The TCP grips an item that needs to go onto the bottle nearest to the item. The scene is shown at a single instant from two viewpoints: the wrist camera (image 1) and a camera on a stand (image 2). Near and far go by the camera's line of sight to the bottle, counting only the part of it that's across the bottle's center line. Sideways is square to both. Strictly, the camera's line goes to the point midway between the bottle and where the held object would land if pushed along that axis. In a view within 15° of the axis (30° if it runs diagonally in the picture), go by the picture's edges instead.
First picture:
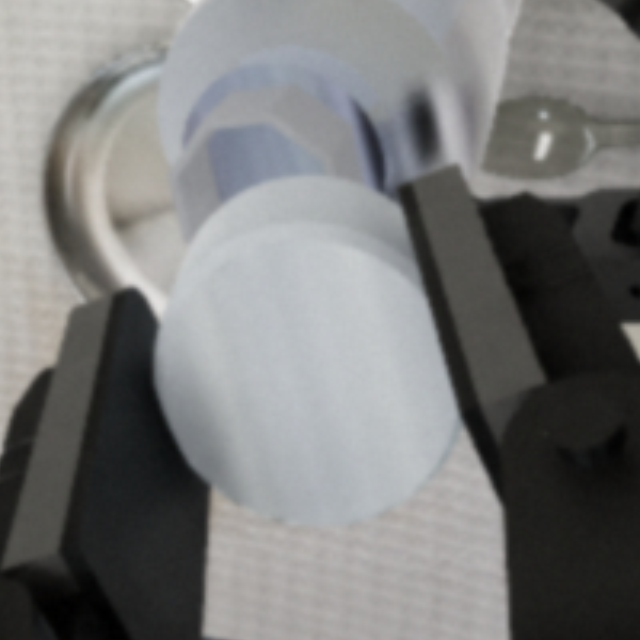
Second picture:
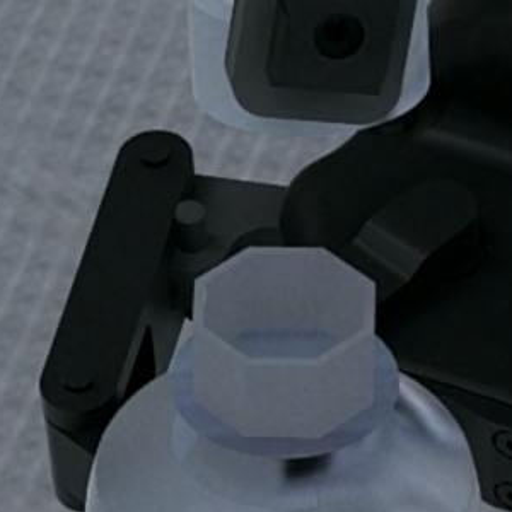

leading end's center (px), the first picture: (313, 311)
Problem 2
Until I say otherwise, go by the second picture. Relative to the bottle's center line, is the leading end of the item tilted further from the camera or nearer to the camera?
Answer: nearer
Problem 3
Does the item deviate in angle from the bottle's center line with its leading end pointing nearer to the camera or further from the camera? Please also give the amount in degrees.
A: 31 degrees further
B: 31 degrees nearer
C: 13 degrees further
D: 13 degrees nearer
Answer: D
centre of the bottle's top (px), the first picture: (255, 200)
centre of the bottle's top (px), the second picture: (284, 304)
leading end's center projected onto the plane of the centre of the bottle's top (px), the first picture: (359, 213)
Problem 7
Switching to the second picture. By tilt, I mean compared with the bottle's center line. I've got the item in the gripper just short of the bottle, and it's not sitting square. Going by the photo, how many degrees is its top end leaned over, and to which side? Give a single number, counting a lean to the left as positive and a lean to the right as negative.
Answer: 3°
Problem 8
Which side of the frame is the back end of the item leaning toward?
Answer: Left
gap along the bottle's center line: 26.3 mm
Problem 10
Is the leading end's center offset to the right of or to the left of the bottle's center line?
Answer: right
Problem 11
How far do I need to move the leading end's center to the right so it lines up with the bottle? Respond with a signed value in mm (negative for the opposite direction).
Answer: -3.4
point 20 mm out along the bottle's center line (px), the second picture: (284, 188)
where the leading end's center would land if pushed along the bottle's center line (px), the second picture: (310, 238)
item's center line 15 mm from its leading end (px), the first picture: (308, 374)
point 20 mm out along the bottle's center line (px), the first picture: (209, 268)
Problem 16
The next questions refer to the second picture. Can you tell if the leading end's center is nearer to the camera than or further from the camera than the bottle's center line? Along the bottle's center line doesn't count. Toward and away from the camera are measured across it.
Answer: further
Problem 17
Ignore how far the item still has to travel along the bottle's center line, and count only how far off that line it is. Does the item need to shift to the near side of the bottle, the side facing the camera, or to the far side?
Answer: near
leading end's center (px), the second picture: (311, 84)
